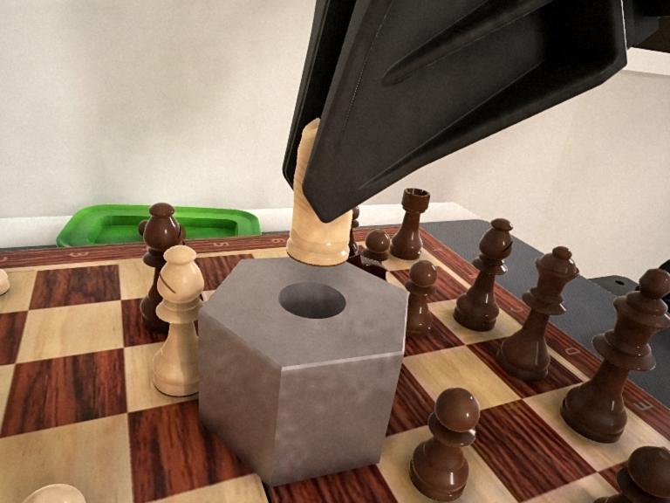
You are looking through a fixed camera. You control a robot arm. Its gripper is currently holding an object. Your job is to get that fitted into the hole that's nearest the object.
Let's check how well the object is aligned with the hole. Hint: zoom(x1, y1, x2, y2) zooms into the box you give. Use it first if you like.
zoom(220, 200, 370, 350)
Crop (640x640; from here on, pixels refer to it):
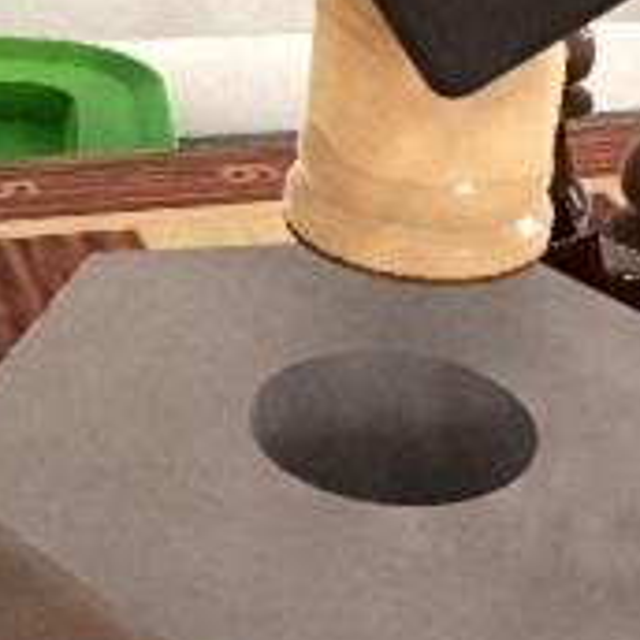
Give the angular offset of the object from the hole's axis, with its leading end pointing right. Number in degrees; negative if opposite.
-1
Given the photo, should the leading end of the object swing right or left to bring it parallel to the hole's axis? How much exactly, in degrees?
1 degree right
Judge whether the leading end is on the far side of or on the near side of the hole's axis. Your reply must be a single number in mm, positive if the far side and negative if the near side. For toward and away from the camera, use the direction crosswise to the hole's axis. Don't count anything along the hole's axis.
11
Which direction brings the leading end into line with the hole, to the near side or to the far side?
Near side
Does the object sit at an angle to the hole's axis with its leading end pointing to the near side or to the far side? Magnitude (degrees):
2 degrees to the near side
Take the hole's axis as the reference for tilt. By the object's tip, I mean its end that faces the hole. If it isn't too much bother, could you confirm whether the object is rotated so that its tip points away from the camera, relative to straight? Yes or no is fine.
No
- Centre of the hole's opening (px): (394, 423)
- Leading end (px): (416, 225)
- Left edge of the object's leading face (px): (283, 209)
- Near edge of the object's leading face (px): (409, 283)
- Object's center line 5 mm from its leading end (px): (425, 157)
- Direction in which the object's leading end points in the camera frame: [-0.13, 0.91, 0.40]
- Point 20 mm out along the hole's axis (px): (427, 137)
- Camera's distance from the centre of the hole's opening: 12.9 cm
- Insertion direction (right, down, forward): [-0.12, 0.89, 0.43]
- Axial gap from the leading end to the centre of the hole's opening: 9 mm
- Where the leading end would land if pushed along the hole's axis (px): (403, 338)
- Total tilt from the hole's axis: 2 degrees
